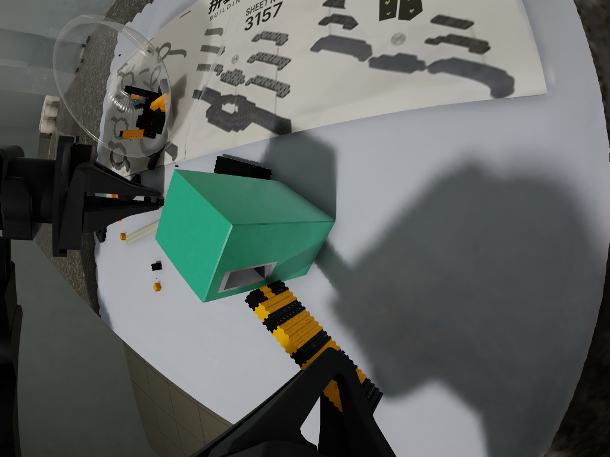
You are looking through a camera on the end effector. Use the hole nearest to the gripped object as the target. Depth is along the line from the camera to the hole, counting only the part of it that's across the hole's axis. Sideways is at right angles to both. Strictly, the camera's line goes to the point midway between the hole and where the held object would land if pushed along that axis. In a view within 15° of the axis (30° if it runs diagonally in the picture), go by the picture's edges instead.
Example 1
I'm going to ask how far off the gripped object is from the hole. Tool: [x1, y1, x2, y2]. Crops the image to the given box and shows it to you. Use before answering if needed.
[200, 200, 370, 370]
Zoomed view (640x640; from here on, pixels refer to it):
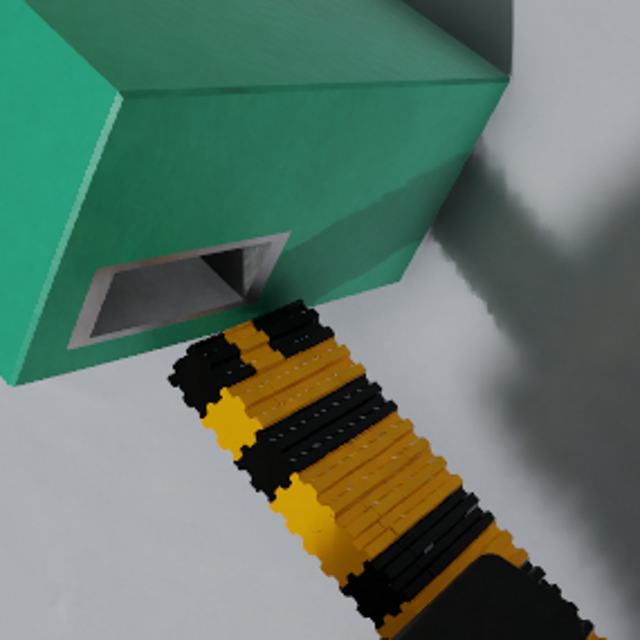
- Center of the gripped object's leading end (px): (235, 334)
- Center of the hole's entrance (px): (185, 287)
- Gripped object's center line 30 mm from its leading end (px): (391, 520)
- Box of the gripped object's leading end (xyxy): [163, 297, 301, 375]
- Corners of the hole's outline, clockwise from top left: (115, 272), (272, 241), (243, 300), (88, 338)
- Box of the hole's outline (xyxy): [88, 241, 272, 338]
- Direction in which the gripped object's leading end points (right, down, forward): [-0.65, -0.71, 0.28]
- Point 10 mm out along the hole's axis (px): (240, 343)
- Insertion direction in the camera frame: [-0.70, -0.54, 0.46]
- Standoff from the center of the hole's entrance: 2.3 mm
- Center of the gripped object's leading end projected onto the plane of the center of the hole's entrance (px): (223, 322)
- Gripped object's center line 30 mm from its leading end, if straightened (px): (406, 496)
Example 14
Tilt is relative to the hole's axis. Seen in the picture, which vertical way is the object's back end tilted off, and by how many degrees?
Down, 7°
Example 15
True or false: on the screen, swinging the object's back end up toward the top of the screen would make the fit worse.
False
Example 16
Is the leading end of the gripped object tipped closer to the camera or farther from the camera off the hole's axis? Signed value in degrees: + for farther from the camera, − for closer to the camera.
-13
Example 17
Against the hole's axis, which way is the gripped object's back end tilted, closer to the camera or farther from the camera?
Farther
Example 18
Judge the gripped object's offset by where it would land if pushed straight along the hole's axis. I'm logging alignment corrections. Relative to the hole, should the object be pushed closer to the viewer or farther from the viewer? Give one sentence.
It should be pushed closer to the viewer.
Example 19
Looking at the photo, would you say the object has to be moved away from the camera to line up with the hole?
No
